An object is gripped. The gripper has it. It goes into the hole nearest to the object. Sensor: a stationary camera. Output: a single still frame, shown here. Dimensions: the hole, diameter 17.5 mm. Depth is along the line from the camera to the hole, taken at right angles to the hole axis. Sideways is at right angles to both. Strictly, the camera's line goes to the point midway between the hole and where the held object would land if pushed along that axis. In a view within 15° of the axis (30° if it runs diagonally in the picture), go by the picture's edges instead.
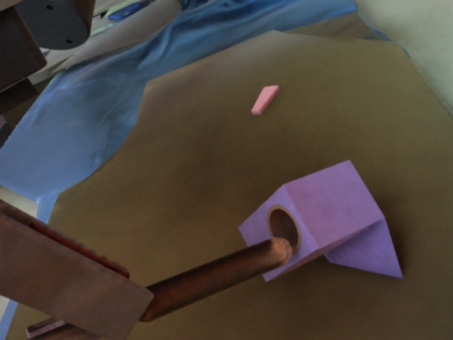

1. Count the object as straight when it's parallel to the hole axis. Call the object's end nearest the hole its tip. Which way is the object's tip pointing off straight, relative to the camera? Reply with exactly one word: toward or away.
toward

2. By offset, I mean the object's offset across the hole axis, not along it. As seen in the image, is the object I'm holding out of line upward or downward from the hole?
downward

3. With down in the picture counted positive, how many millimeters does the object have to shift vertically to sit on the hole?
-7.0 mm

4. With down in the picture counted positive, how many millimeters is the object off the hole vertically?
7.0 mm

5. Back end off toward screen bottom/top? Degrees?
Toward screen top, 2°

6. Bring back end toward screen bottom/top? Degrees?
Toward screen bottom, 2°

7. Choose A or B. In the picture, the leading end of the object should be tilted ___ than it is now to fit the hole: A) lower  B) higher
B

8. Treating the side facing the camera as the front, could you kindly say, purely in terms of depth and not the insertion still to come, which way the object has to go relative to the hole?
Toward the back

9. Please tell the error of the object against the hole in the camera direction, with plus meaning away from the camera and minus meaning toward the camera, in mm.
-1.4 mm

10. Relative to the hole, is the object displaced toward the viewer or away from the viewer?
Toward the viewer
